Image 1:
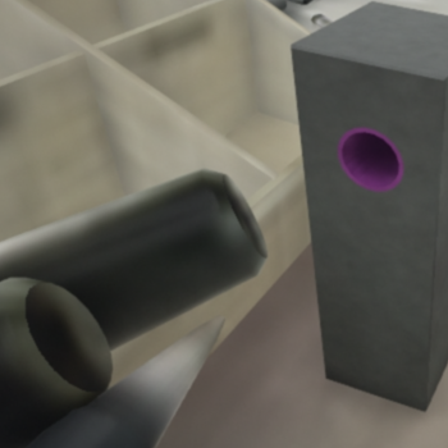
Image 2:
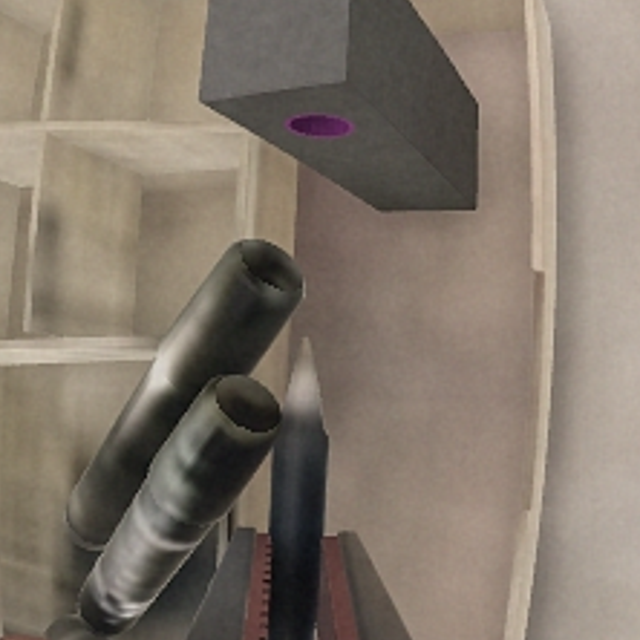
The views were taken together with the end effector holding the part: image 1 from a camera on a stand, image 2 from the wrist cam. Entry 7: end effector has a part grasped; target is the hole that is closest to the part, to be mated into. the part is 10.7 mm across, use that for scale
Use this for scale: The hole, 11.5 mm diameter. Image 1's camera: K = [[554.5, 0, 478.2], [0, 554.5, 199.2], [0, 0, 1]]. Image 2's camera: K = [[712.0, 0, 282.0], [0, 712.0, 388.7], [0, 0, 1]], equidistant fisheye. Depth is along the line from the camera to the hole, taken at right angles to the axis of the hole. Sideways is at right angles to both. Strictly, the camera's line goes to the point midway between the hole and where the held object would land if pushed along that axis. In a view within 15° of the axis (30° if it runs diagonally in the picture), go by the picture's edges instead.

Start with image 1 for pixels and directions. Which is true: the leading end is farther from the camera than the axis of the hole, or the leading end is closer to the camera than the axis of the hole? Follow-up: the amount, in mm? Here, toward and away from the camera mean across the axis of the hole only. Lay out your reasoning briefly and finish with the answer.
Image 1: leading end at (221, 317), hole at (370, 160)
Image 2: leading end at (306, 336), hole at (319, 126)
Let g be the gap along the axis, d the offset away from image 1's camera, and s the offset to the right in image 1
s ≈ 0.3 mm
In image 1 it looks 28.3 mm out along the axis: 0.65 g + 0.76 d = 28.3
In image 2 it looks 38.8 mm out along the axis: 0.94 g + 0.33 d + 0.06 s = 38.8
Solving: g = 40.3 mm, d = 2.8 mm
So: Farther, 2.8 mm
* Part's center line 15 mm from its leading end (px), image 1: (132, 415)
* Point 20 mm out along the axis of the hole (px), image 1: (312, 220)
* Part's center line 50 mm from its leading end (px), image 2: (293, 593)
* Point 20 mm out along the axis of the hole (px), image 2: (313, 227)
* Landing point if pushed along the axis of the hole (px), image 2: (318, 131)
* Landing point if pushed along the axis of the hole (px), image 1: (363, 169)
